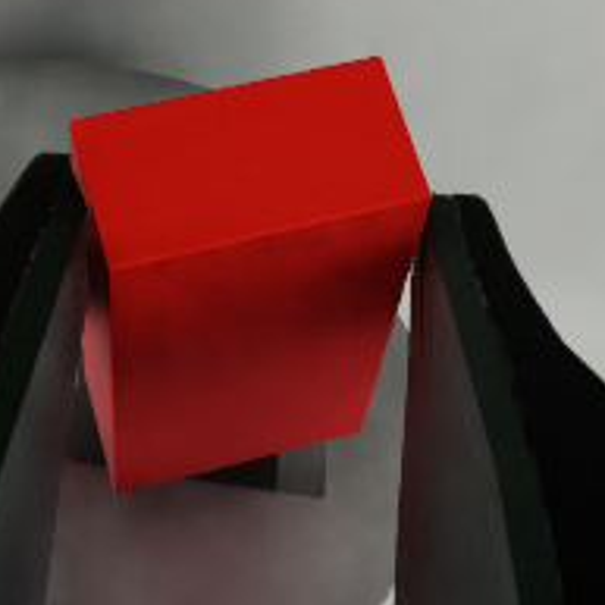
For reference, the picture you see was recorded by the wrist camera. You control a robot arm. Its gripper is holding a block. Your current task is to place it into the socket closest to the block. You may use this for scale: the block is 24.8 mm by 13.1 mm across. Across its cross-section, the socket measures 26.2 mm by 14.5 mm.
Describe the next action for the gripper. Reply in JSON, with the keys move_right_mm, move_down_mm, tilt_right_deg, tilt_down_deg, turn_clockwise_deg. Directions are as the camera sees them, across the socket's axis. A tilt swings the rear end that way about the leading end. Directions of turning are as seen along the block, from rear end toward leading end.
{"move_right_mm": -0.6, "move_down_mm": -0.6, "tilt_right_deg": 15, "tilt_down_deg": -1, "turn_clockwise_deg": 18}

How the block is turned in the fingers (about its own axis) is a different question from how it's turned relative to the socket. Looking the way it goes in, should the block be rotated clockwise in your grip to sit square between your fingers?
Yes

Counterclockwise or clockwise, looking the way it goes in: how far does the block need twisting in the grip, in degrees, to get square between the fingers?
clockwise, 20 degrees

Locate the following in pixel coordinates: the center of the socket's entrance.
(204, 411)

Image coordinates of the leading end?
(223, 402)

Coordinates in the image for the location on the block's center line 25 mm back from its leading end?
(234, 297)

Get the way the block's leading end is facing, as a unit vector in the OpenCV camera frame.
[-0.09, 0.50, 0.86]

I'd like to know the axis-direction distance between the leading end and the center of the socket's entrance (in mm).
4.5 mm

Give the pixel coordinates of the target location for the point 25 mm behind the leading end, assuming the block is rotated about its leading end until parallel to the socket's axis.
(309, 302)

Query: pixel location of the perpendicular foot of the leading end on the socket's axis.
(217, 395)
